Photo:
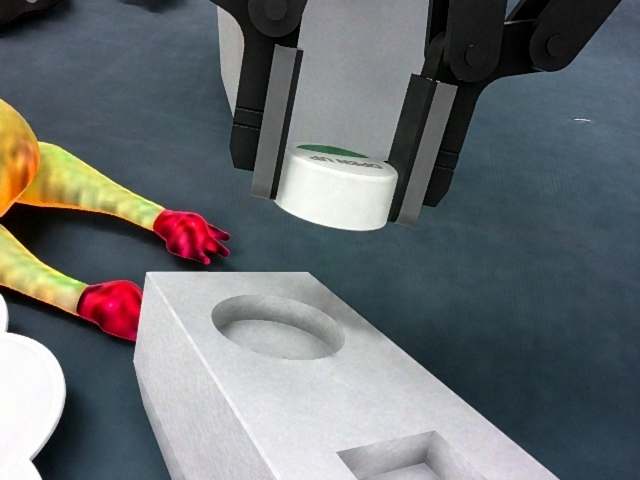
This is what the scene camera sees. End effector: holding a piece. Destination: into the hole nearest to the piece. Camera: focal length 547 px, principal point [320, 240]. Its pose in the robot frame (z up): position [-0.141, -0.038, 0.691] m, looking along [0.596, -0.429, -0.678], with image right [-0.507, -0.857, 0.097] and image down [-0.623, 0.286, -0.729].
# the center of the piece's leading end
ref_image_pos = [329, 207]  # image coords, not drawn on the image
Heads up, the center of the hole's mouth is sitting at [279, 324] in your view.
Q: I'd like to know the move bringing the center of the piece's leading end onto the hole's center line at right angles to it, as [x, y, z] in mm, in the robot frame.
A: [-2.2, 9.3, 4.3]
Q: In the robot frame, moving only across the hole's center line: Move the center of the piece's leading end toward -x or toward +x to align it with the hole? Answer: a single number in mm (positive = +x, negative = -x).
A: -2.2
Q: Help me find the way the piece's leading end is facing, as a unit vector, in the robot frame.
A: [-0.25, 0.29, -0.92]
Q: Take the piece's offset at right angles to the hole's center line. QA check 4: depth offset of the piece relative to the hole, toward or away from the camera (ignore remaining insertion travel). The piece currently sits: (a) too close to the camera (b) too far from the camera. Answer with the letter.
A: b
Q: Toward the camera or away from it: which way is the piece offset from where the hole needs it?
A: Away
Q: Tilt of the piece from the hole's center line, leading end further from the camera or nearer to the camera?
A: further
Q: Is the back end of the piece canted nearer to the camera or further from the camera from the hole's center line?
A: nearer
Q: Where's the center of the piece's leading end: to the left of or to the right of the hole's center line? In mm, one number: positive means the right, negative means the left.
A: 6.2
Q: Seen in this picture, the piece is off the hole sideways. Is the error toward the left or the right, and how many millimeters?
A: Toward the right, 6.2 mm
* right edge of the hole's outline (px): [345, 339]
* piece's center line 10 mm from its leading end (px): [338, 172]
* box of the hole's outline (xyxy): [211, 294, 345, 360]
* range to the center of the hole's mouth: 15.1 cm
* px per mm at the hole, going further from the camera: 1.6
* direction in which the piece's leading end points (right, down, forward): [-0.22, 0.91, 0.35]
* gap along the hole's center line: 32.9 mm
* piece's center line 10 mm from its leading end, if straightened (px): [338, 172]
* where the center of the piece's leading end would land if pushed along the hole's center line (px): [303, 316]
